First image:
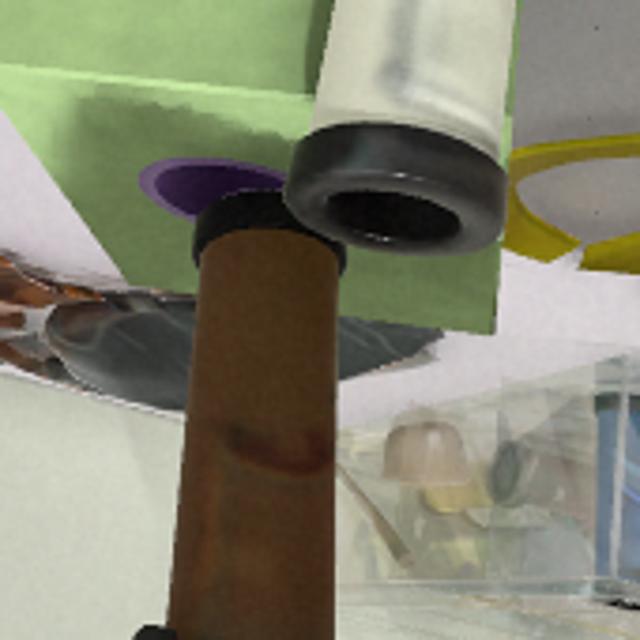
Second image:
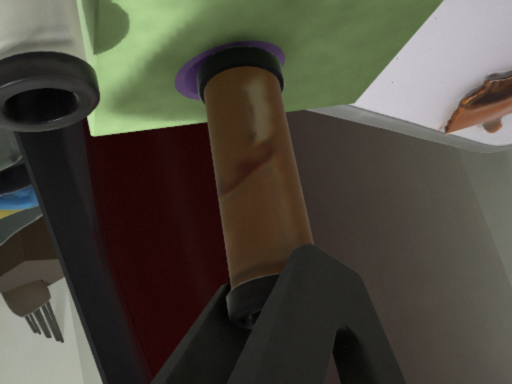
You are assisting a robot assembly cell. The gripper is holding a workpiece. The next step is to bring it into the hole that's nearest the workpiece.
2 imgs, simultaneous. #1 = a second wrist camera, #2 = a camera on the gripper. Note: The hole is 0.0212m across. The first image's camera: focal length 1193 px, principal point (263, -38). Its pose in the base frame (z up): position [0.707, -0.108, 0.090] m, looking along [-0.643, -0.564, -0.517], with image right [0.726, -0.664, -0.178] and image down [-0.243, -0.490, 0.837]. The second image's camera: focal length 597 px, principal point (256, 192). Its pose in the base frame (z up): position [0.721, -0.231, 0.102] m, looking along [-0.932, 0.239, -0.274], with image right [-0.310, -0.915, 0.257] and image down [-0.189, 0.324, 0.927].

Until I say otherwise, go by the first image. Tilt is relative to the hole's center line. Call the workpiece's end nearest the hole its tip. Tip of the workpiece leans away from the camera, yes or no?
Yes

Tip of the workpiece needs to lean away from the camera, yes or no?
No

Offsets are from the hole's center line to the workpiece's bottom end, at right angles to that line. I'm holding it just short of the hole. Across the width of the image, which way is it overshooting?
To the right.

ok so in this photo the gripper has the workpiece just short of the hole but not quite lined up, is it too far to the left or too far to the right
too far to the right

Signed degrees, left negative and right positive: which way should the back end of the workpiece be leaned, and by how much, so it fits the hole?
-6.1°

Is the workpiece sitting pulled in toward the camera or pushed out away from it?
Pulled in toward the camera, 0.7 mm.

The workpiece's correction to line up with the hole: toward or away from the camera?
Away
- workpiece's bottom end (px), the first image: (271, 228)
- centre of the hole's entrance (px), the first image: (239, 200)
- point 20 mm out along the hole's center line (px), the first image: (206, 365)
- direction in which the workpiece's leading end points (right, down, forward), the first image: [0.05, -0.73, 0.68]
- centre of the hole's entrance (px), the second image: (230, 72)
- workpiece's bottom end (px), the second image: (239, 73)
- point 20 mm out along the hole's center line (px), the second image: (253, 153)
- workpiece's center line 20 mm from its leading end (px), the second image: (250, 152)
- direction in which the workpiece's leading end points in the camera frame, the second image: [-0.12, -0.88, 0.46]
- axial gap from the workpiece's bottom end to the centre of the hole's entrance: 2.9 mm
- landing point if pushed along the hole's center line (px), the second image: (235, 62)
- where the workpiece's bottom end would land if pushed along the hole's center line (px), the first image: (275, 205)
